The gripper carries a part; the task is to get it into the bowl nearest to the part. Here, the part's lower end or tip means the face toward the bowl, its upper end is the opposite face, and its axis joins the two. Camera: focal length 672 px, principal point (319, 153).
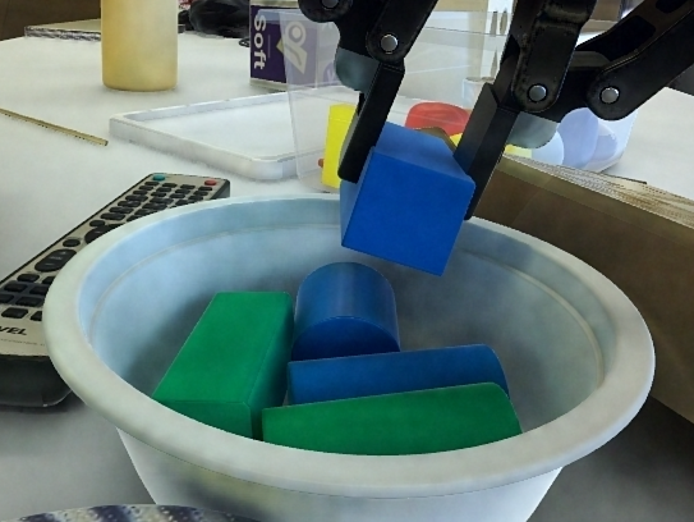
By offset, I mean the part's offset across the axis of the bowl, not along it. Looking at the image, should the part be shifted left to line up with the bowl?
Yes
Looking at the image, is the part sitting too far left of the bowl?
No
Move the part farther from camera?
No
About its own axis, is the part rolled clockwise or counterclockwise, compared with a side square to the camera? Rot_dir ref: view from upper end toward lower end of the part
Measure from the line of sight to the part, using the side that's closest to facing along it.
Counterclockwise
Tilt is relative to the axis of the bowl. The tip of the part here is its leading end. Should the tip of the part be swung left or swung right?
It should be swung right.
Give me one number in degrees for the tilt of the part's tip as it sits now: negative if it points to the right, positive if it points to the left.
+14°
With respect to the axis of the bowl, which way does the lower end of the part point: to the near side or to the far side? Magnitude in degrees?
Near side, 2°
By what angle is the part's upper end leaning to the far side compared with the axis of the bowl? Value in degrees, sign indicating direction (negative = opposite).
+2
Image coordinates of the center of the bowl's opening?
(347, 282)
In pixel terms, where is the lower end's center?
(383, 226)
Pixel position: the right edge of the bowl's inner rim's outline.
(606, 306)
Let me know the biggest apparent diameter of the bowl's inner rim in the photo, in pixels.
536 px
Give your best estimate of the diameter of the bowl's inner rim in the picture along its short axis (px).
245 px
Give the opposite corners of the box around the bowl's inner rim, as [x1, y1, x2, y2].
[79, 201, 614, 453]
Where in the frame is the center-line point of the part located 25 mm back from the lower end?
(408, 155)
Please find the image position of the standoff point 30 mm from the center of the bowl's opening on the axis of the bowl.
(354, 178)
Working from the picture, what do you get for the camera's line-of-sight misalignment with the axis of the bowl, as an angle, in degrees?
65°
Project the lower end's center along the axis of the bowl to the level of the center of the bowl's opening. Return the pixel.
(382, 238)
